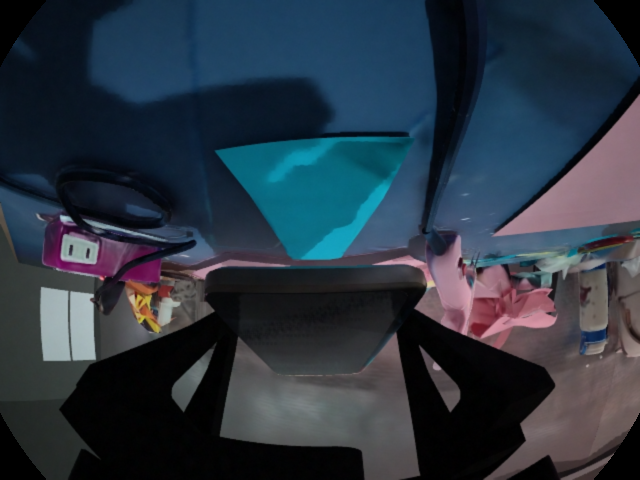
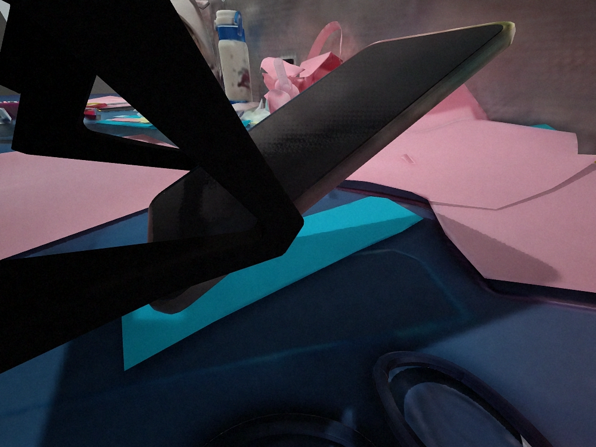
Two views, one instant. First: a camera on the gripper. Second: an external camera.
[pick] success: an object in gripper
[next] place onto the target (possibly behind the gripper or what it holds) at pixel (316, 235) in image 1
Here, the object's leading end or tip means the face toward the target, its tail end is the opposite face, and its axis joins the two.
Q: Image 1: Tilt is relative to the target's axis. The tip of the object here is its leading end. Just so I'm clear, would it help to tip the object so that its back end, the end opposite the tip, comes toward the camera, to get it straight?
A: No
